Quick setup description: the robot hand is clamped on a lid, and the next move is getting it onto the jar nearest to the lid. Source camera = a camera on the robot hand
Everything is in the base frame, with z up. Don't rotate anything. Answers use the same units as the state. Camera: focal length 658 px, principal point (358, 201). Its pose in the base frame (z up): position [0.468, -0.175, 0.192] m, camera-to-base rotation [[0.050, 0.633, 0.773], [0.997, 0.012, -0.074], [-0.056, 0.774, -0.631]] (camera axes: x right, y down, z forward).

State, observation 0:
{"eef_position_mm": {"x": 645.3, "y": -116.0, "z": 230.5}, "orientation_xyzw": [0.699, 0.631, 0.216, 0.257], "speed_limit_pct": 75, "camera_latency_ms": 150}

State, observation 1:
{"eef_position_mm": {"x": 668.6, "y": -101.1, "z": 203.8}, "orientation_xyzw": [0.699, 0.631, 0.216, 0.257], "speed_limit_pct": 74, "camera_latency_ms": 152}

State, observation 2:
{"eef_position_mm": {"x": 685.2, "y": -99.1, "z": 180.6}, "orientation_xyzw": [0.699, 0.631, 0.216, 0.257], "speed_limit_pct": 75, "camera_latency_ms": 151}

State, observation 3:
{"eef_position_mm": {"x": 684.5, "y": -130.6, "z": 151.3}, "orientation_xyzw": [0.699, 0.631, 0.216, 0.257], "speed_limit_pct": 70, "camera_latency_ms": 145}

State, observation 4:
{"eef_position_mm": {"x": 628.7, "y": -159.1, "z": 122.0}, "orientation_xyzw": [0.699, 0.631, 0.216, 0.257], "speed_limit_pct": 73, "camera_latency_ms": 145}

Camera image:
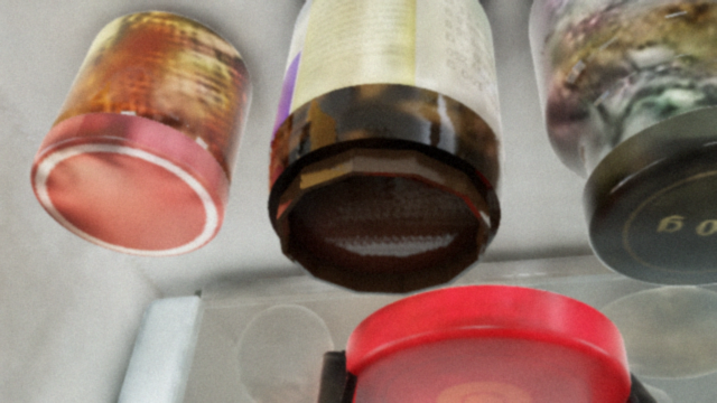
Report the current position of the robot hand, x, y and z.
{"x": 628.7, "y": -159.1, "z": 122.0}

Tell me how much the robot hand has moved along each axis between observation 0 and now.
{"x": -16.6, "y": -43.1, "z": -108.5}
